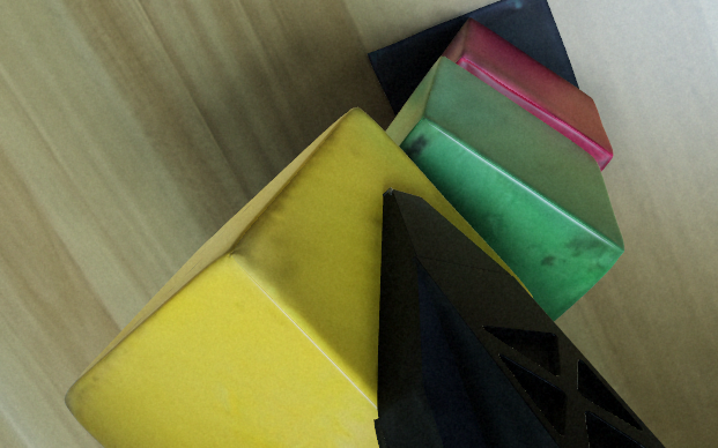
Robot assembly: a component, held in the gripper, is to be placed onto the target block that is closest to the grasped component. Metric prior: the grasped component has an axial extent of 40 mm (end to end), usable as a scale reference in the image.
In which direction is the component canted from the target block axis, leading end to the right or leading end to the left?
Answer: Right

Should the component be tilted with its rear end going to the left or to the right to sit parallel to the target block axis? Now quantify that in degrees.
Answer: 6° right

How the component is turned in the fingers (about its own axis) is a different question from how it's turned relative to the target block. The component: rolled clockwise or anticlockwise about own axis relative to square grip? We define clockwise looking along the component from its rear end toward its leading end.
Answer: Clockwise

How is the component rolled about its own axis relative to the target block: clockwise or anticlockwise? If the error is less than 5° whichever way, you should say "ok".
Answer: Clockwise

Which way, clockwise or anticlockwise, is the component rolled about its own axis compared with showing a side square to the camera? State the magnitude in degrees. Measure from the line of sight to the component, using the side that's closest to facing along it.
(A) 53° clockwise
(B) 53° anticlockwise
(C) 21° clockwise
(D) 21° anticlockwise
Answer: C

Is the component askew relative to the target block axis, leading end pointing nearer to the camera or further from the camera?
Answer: Nearer

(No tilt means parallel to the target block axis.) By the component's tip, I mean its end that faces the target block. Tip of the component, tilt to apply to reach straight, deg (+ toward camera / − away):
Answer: -3°

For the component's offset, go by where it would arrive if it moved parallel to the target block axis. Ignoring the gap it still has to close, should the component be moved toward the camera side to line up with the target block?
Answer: No
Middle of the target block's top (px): (452, 267)
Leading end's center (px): (362, 262)
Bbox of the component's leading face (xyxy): [211, 100, 542, 390]
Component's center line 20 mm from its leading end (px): (318, 344)
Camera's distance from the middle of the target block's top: 11.3 cm
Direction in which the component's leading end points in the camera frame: [0.35, -0.42, 0.84]
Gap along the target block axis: 9.8 mm
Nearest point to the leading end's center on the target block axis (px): (448, 301)
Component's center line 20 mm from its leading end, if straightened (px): (333, 342)
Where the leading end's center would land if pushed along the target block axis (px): (374, 232)
